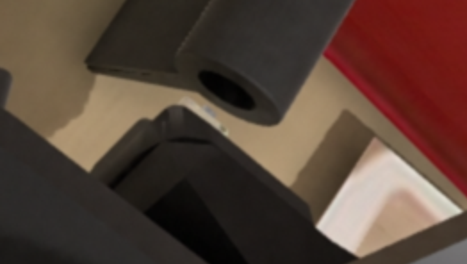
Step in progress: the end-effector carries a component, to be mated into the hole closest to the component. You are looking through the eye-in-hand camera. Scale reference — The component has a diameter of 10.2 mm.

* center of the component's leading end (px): x=211, y=109
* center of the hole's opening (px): x=226, y=90
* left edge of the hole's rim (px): x=197, y=72
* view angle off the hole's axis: 71°
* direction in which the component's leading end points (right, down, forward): [0.64, -0.77, -0.04]
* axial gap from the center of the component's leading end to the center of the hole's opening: 3.5 mm
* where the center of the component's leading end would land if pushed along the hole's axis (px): x=221, y=93
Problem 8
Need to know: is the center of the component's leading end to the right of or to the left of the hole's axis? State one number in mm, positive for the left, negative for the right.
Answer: 0.6
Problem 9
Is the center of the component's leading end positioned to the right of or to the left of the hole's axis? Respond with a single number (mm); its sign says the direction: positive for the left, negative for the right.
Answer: 0.6
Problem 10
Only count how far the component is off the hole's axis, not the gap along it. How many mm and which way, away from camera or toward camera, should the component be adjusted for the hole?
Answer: 3.2 mm toward the camera.
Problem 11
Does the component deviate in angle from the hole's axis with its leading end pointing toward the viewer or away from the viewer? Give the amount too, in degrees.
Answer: 18° toward
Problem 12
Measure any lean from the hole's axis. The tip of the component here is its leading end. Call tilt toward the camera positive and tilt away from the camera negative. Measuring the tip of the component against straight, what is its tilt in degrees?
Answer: +18°
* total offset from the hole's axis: 3.2 mm
